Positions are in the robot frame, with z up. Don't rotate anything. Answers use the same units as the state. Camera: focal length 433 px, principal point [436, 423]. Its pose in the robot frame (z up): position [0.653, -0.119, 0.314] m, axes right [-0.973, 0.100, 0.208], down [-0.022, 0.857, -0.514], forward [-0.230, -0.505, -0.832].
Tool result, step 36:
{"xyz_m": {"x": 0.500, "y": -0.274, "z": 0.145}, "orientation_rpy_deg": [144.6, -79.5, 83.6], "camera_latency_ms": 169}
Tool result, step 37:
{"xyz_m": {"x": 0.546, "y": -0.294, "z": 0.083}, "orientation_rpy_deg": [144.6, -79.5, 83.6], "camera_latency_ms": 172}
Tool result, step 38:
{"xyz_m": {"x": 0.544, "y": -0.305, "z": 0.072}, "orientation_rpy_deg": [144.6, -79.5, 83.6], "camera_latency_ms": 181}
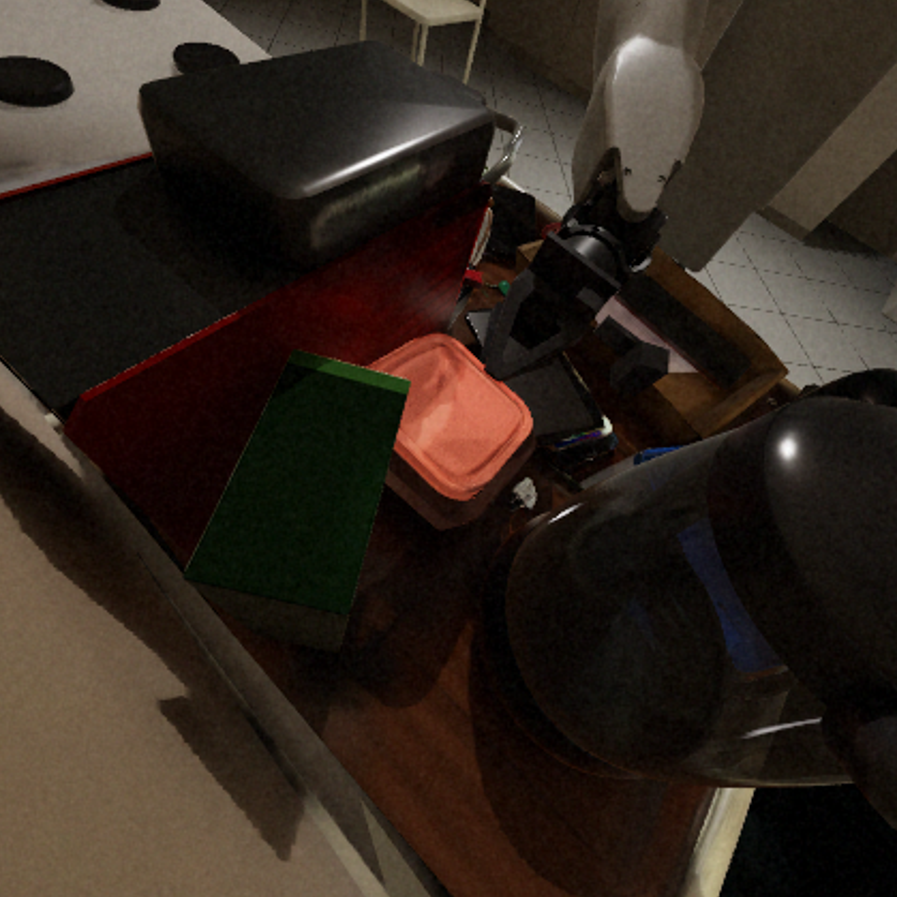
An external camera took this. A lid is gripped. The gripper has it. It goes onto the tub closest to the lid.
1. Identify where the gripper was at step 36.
{"x": 0.500, "y": -0.274, "z": 0.145}

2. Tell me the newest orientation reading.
[144.6, -79.5, 83.6]

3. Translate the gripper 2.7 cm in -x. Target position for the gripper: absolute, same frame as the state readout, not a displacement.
{"x": 0.517, "y": -0.305, "z": 0.072}
